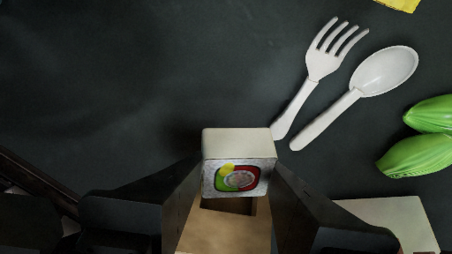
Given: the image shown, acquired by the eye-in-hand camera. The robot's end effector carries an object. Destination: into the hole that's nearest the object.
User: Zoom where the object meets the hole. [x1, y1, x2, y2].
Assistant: [160, 100, 310, 250]
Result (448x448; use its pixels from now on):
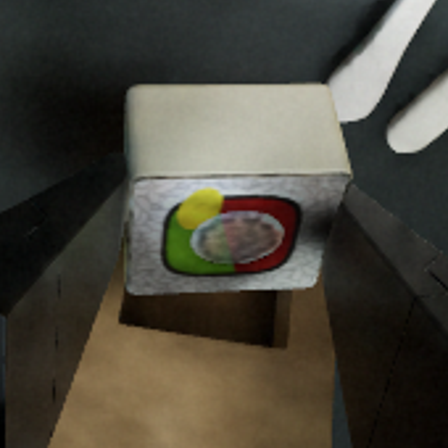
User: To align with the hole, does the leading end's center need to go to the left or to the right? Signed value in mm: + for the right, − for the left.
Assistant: 2
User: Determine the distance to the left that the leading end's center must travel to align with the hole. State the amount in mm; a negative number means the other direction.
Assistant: -2
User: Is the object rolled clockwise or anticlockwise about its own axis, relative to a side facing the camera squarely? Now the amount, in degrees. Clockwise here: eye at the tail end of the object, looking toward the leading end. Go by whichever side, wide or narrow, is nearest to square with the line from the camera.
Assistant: 13° anticlockwise
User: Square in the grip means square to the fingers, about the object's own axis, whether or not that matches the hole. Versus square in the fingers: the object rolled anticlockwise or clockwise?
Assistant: Anticlockwise
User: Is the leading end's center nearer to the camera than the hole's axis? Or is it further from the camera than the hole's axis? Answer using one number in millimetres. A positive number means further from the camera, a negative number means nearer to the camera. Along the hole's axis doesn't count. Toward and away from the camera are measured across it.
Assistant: -3
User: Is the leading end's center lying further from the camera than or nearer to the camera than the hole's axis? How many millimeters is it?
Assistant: 3 mm nearer
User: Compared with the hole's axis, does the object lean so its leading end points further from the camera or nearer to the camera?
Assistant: Nearer
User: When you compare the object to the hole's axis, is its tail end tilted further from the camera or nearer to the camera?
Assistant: Further
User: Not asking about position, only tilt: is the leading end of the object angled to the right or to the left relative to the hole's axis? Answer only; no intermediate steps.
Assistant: Right
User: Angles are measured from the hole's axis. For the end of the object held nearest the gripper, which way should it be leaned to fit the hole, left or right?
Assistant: right
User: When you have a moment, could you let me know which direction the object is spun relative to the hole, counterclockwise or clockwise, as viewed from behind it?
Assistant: Counterclockwise
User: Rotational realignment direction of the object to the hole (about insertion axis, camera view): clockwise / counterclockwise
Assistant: clockwise
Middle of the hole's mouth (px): (208, 287)
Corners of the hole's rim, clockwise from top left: (133, 227), (294, 253), (287, 350), (117, 324)
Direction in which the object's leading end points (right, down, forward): [-0.07, 0.69, 0.72]
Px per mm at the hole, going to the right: 4.3
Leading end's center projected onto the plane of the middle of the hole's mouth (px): (198, 295)
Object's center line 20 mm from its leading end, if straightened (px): (229, 206)
